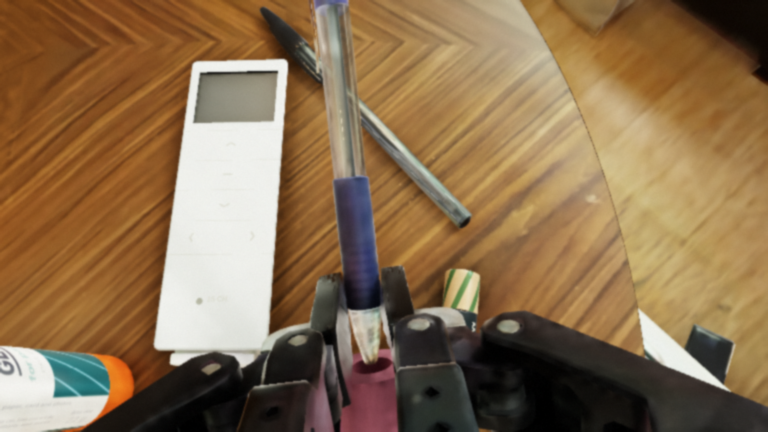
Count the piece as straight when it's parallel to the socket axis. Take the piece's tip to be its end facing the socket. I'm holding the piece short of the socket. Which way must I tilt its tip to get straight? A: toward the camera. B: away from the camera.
A
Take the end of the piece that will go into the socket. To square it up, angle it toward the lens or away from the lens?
Toward the lens
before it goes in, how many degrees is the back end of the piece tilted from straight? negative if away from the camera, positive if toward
+5°
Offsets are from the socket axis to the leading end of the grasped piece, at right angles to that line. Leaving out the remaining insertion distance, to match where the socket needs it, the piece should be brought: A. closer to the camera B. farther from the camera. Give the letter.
A
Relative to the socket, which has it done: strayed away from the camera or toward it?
away
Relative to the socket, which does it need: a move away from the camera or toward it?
toward
